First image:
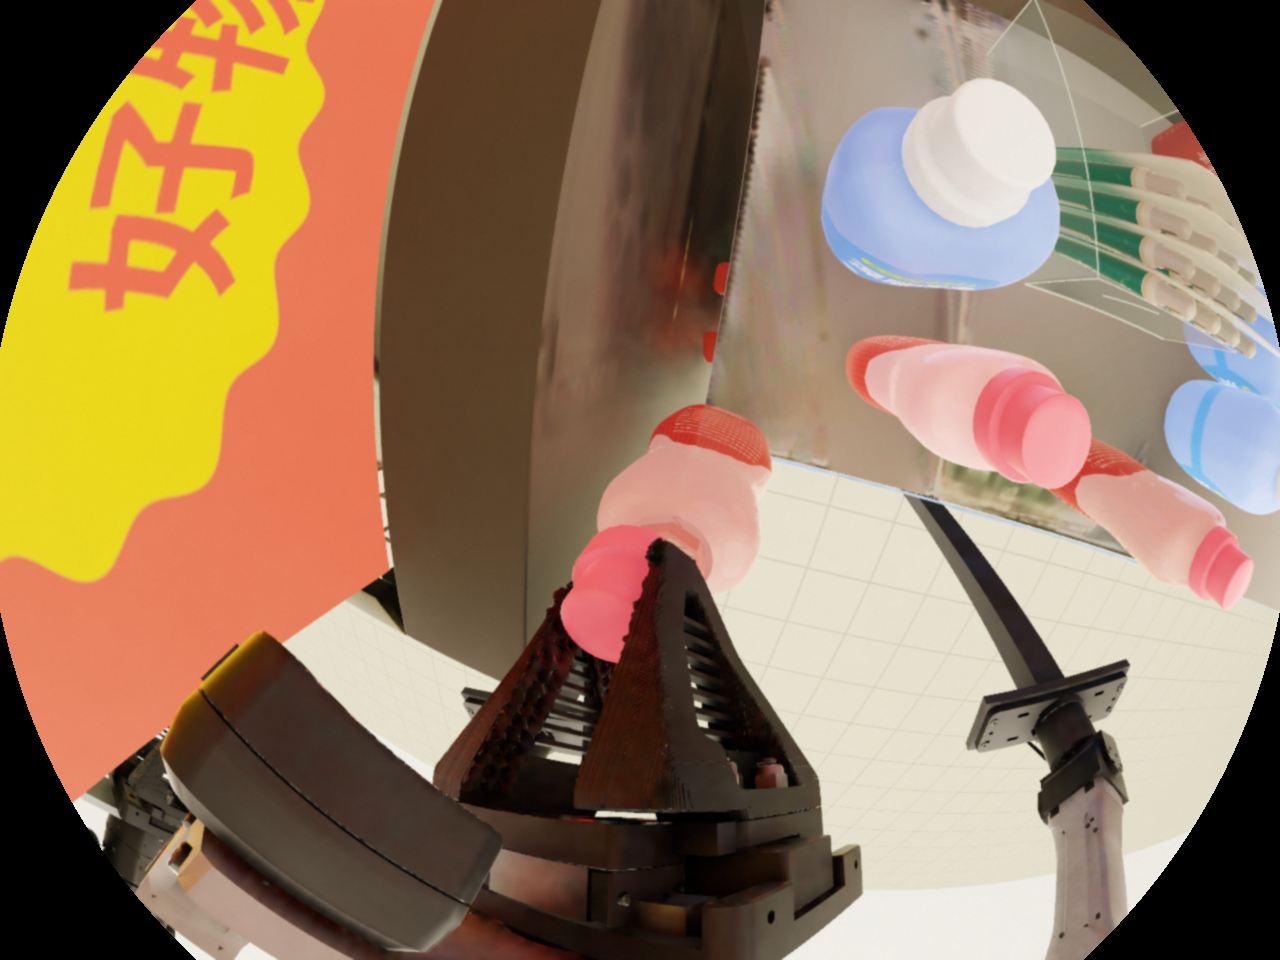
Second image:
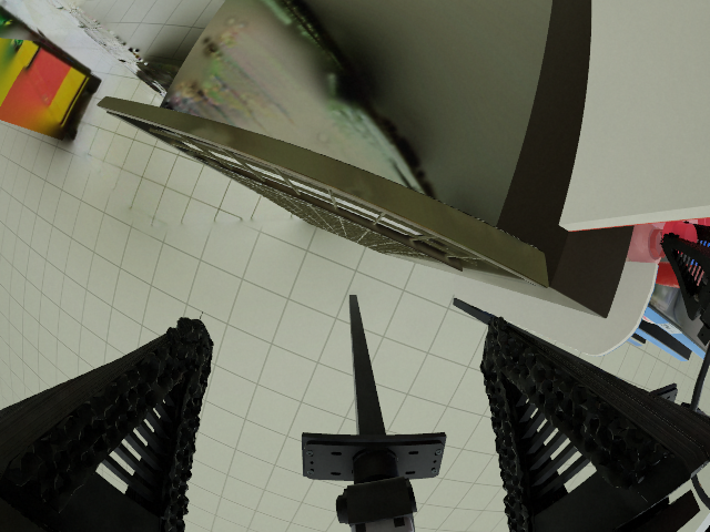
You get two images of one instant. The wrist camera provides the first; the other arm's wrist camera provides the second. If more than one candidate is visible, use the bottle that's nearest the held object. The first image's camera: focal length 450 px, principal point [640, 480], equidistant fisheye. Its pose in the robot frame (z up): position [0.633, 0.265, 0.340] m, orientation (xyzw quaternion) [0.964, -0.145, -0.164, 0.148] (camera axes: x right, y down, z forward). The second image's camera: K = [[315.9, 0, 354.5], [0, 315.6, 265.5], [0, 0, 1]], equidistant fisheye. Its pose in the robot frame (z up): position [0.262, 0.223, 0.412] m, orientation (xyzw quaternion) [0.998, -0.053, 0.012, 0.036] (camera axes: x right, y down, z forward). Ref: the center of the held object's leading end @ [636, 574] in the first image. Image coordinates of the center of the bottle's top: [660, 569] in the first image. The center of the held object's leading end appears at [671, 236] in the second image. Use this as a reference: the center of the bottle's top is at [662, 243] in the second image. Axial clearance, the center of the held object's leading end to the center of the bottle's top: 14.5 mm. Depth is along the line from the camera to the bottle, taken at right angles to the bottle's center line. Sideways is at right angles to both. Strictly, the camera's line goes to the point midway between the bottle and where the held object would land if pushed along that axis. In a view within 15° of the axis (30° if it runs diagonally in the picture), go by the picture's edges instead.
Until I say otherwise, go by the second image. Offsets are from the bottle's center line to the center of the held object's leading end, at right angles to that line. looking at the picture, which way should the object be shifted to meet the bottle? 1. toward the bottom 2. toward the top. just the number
1

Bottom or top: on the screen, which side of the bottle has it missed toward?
top

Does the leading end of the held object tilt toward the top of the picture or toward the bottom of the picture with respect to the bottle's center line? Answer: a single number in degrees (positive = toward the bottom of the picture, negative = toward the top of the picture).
-4

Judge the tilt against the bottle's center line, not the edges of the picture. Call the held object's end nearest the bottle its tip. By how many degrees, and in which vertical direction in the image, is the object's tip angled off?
4° up

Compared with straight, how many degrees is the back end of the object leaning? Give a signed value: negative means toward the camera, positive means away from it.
-4°

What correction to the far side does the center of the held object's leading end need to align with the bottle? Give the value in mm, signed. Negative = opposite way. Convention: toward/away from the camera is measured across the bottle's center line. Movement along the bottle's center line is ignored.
3

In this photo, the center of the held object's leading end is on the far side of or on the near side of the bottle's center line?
near side
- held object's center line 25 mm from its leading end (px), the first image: [607, 625]
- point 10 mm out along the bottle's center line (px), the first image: [652, 584]
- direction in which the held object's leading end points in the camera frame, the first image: [0.32, -0.40, 0.86]
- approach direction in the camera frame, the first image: [0.27, -0.33, 0.90]
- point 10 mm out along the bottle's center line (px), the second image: [669, 243]
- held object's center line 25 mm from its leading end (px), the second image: [689, 238]
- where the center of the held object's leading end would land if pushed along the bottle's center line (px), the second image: [660, 236]
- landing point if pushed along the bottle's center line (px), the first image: [648, 553]
